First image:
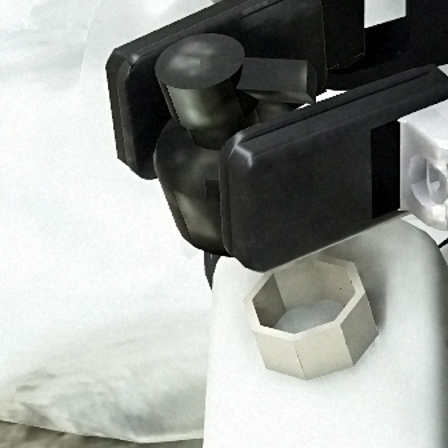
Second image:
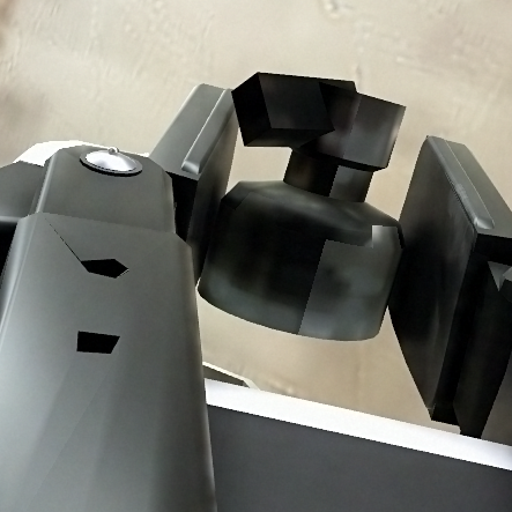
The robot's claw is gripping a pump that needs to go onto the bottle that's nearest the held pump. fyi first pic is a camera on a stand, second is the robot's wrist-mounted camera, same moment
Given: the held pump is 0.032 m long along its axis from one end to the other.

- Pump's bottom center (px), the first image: (253, 209)
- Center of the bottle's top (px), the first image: (303, 296)
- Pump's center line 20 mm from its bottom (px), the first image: (218, 113)
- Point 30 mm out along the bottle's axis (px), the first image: (254, 152)
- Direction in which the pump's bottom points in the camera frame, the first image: [0.31, 0.73, 0.61]
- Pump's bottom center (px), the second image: (288, 312)
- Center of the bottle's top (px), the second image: (200, 384)
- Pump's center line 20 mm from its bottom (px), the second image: (331, 168)
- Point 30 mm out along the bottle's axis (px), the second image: (258, 172)
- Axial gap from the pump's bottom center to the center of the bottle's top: 13.0 mm
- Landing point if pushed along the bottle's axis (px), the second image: (262, 401)
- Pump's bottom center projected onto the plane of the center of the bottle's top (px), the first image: (274, 270)
